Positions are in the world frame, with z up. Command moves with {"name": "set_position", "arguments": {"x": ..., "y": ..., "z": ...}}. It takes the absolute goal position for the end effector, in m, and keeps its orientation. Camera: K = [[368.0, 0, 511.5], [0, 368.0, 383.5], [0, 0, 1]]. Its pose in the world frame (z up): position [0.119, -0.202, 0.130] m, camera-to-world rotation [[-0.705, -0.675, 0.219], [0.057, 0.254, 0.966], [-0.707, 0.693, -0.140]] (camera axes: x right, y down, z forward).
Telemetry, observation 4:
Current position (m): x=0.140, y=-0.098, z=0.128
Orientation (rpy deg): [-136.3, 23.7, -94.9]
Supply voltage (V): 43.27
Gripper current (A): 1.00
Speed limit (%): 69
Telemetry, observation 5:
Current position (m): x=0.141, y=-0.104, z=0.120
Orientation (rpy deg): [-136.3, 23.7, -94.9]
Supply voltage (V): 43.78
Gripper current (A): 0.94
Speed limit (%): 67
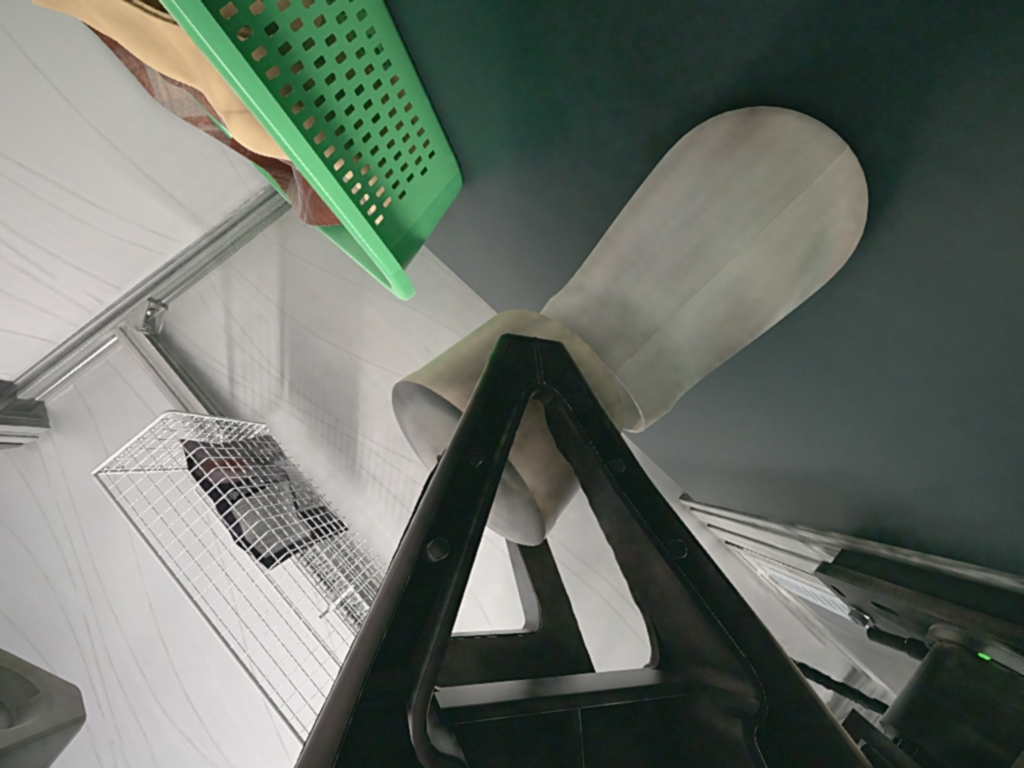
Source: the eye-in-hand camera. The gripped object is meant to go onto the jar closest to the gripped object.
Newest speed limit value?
67%
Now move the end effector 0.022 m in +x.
{"name": "set_position", "arguments": {"x": 0.163, "y": -0.104, "z": 0.120}}
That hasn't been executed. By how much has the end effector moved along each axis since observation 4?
x=0.001, y=-0.006, z=-0.008
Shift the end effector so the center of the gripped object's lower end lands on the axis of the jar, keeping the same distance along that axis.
{"name": "set_position", "arguments": {"x": 0.135, "y": -0.098, "z": 0.120}}
